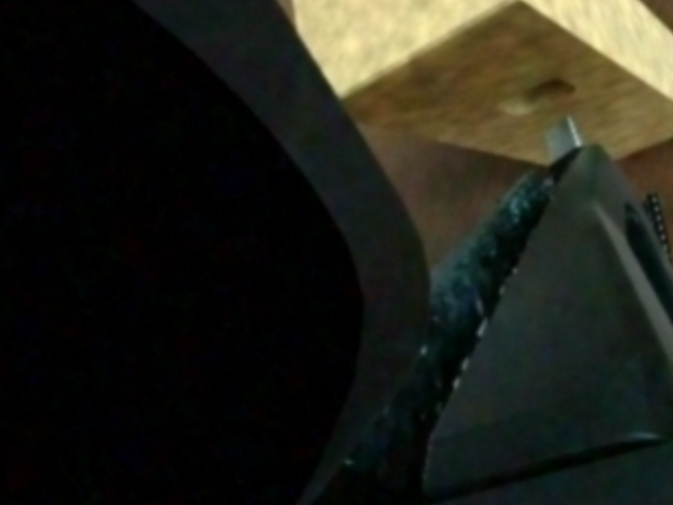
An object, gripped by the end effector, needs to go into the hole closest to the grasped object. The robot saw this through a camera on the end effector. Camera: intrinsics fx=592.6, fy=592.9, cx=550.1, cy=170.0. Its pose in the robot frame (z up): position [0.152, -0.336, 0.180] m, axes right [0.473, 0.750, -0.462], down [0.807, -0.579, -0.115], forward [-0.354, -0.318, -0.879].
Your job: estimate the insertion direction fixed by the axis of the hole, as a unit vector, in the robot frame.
[-0.96, 0.28, 0.00]
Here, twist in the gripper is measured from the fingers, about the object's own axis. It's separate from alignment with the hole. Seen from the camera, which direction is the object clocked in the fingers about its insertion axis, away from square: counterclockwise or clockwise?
counterclockwise
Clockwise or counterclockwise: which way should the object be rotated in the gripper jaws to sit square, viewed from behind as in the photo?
Clockwise
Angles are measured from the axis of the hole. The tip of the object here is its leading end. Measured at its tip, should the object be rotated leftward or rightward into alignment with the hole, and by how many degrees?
Rightward, 4.7°
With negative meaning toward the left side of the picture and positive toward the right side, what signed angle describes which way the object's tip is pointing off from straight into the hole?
-4.7°
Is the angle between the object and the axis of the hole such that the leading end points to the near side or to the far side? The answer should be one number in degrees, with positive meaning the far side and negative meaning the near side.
3.0
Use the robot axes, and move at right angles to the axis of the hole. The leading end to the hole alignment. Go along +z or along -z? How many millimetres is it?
+z, 1 mm
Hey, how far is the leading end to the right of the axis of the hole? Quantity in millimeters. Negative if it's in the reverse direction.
3
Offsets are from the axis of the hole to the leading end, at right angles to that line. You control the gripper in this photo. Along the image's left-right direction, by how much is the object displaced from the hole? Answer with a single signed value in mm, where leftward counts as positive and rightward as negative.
-3 mm
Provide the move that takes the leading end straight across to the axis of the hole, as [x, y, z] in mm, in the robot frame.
[-0.8, -2.8, 0.7]
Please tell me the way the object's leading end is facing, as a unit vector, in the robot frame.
[-0.98, 0.19, -0.02]
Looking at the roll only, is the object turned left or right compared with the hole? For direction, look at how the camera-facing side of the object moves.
left
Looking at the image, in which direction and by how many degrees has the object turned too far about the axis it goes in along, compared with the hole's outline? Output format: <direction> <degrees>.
counterclockwise 14.7
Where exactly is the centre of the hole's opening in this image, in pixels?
[536, 98]
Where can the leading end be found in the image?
[558, 124]
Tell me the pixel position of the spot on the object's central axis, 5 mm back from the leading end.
[565, 146]
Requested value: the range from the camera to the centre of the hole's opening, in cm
12.7 cm
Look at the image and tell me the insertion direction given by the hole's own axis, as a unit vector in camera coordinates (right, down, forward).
[-0.24, -0.94, 0.25]
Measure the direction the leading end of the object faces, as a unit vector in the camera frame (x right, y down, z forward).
[-0.32, -0.90, 0.30]
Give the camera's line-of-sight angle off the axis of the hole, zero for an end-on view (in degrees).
68.4°
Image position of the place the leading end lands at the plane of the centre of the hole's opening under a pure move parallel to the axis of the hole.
[549, 93]
